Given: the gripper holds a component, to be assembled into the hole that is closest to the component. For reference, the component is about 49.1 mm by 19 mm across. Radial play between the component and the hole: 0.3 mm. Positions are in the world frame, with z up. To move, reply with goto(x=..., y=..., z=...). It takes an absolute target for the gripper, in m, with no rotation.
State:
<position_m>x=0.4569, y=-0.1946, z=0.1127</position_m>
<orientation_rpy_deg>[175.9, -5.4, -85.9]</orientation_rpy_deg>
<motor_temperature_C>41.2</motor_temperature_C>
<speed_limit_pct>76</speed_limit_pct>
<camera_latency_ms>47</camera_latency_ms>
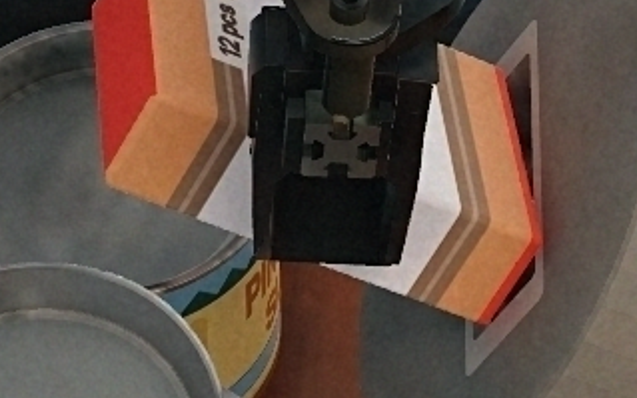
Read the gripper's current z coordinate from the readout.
0.1127
